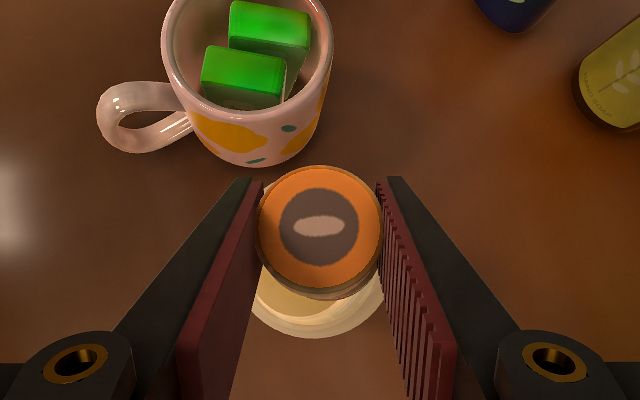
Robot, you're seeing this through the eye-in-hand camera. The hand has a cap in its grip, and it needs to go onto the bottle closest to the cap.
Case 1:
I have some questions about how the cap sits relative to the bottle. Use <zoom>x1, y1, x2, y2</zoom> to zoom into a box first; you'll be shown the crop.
<zoom>150, 90, 420, 360</zoom>
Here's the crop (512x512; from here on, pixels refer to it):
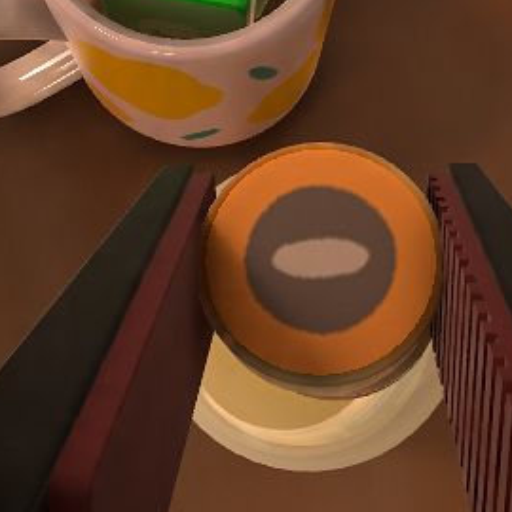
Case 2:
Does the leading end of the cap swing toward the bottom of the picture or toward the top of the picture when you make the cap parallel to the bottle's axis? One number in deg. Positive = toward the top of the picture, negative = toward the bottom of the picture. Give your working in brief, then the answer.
Leading end at [321, 278]
10 mm back along its center line: [320, 263]
If it were straight, that would be at [329, 270]
The difference has a component of 6.6 px toward the top of the picture
At about 7.64 px/mm, that's 6.6 / 7.64 = 0.9 mm
Its back end leans asin(0.9 / 10) = 5° that way, so its leading end points toward the bottom of the picture
Answer: 5
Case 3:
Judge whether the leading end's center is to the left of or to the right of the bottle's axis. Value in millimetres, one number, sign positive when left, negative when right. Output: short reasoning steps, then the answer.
Leading end at [321, 278], bottle at [340, 287]
Gap along the axis ≈ 12.3 mm
Pushed straight on, it lands at [313, 286]
Its miss has a component of 26.5 px left
Scale that way ≈ 6.36 px/mm
Offset = 26.5 / 6.36 = 4.2 mm
Answer: 4.2
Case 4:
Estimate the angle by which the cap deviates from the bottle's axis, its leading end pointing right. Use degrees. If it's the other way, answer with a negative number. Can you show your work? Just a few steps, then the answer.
Leading end at [321, 278]
10 mm back along its center line: [320, 263]
If it were straight, that would be at [329, 270]
The difference has a component of 8.5 px left
At about 7.64 px/mm, that's 8.5 / 7.64 = 1.1 mm
Its back end leans asin(1.1 / 10) = 6° that way, so its leading end points right
Answer: 6
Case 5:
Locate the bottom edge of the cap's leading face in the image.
[321, 395]
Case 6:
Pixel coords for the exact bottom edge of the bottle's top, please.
[340, 397]
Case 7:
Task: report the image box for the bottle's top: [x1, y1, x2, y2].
[234, 185, 443, 396]
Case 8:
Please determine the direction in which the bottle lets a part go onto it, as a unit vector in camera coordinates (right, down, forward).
[-0.10, 0.18, 0.98]
